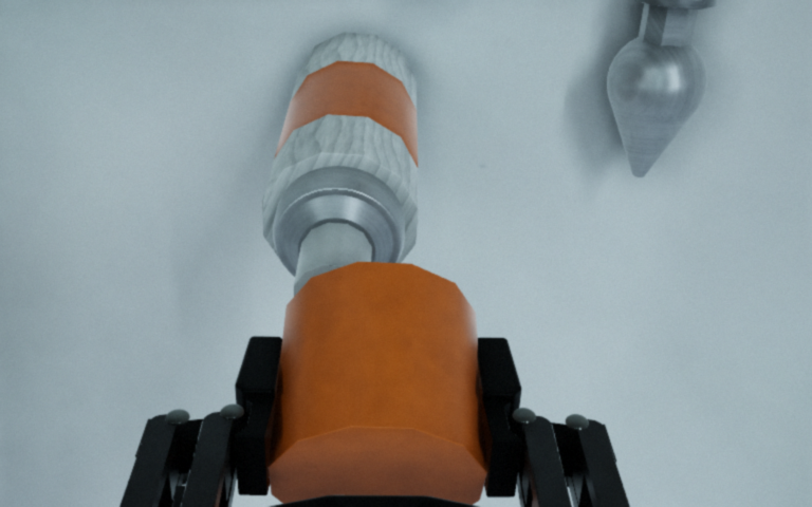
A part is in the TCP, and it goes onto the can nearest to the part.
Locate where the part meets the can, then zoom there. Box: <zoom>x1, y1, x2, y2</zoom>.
<zoom>220, 107, 620, 507</zoom>
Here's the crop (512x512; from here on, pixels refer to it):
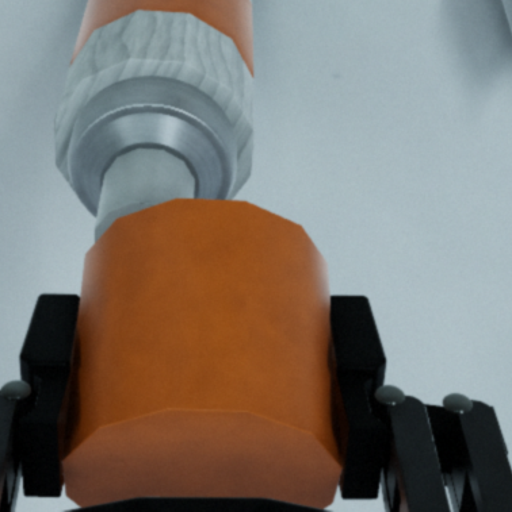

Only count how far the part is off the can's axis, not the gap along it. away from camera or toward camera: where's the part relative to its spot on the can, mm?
toward camera, 2.6 mm

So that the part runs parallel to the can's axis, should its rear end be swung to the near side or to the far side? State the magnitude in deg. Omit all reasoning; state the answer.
14.3° to the near side
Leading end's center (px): (205, 277)
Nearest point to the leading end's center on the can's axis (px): (137, 283)
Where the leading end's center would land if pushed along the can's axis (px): (207, 236)
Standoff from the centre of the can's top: 12.3 mm
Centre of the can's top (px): (142, 243)
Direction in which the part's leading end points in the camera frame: [0.00, -0.74, 0.68]

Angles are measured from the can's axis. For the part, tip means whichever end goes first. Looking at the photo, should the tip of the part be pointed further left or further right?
It should be pointed further right.
